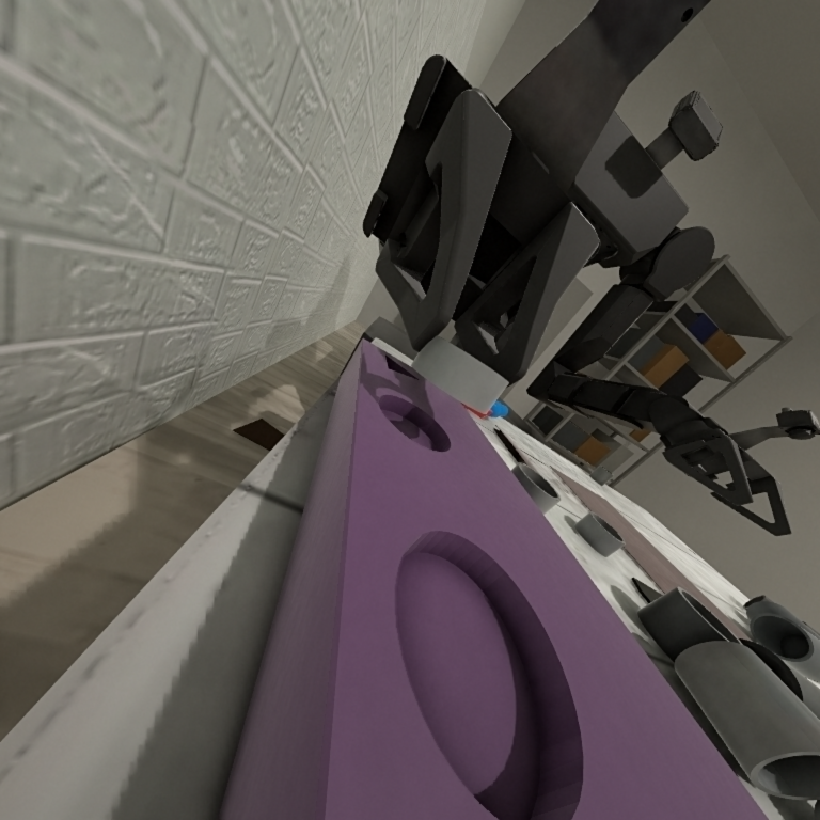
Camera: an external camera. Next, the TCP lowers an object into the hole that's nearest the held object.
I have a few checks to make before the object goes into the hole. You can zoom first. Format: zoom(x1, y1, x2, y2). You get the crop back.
zoom(340, 300, 510, 470)
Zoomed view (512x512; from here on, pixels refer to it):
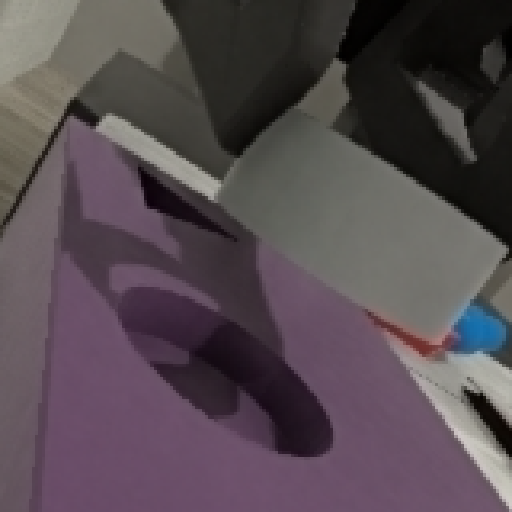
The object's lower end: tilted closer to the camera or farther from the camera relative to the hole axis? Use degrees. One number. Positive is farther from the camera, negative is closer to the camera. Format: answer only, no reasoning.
-5
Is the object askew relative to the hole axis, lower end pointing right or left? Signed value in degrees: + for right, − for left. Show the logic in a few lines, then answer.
Lower end at (326, 267)
10 mm back along its center line: (382, 183)
If it were straight, that would be at (386, 185)
The difference has a component of 4.6 px left
At about 10.1 px/mm, that's 4.6 / 10.1 = 0.5 mm
Its upper end leans asin(0.5 / 10) = 3° that way, so its lower end points right
=> +3
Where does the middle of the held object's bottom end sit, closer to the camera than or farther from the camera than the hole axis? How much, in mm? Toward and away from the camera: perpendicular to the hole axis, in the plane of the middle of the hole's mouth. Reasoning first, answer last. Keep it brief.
Lower end at (326, 267), hole at (228, 365)
Gap along the axis ≈ 14.7 mm
Pushed straight in, it lands at (246, 375)
Its miss has a component of 2.8 px farther from the camera
Scale that way ≈ 3.16 px/mm
Offset = 2.8 / 3.16 = 0.9 mm
=> Farther, 0.9 mm
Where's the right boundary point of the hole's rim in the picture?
(333, 443)
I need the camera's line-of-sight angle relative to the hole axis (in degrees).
70 degrees
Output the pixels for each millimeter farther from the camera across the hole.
3.2
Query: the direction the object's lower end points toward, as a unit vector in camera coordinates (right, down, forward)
[-0.53, 0.82, 0.24]
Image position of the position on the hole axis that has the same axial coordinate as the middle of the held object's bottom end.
(307, 255)
